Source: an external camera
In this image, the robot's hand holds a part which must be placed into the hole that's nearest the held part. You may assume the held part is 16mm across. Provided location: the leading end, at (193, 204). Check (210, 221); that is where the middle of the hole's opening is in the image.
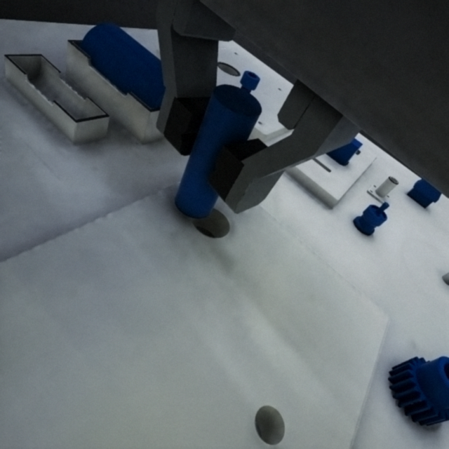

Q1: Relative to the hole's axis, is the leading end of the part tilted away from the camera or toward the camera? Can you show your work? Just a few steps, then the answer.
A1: If it were straight, the part would be seen about 49° from end-on
It's seen about 46° from end-on
Its top leans 49 - 46 = 3° toward the camera, so its leading end points away from the camera
So: Away

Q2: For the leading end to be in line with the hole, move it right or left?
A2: Right

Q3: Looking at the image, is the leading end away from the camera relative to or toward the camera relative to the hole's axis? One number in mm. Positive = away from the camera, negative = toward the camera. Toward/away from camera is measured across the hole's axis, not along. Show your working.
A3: Leading end at (193, 204), hole at (210, 221)
Gap along the axis ≈ 1.3 mm
Pushed straight in, it lands at (192, 206)
Its miss has a component of 4.7 px away from the camera
Scale that way ≈ 1.61 px/mm
Offset = 4.7 / 1.61 = 2.9 mm
So: 2.9

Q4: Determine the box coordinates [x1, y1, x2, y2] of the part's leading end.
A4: [174, 190, 211, 219]

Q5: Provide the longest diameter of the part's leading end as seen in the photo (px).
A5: 39 px

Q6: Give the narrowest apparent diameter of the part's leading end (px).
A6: 27 px

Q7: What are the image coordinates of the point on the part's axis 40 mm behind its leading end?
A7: (228, 122)

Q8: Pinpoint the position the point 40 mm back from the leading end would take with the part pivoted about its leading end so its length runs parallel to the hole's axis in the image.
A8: (232, 121)
